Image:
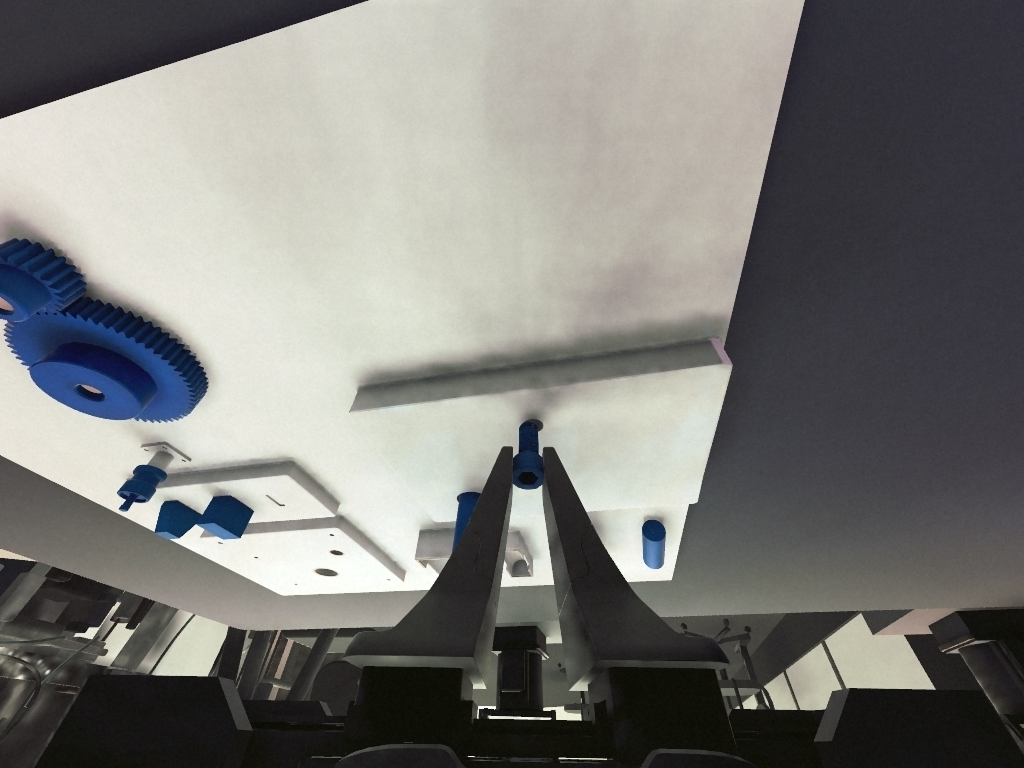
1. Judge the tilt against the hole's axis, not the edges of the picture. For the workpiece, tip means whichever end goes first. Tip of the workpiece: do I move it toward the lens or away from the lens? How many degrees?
Toward the lens, 12°

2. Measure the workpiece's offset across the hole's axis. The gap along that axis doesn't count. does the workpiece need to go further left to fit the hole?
no

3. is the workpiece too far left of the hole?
yes
